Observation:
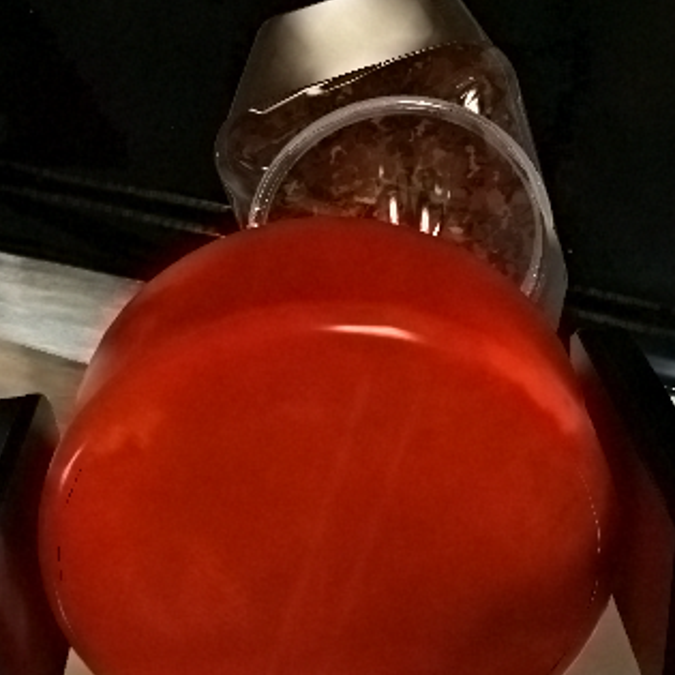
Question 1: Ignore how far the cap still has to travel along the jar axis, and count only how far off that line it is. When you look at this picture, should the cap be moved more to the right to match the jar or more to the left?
right
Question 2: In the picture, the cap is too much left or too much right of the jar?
Too much left
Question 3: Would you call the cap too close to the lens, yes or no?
Yes
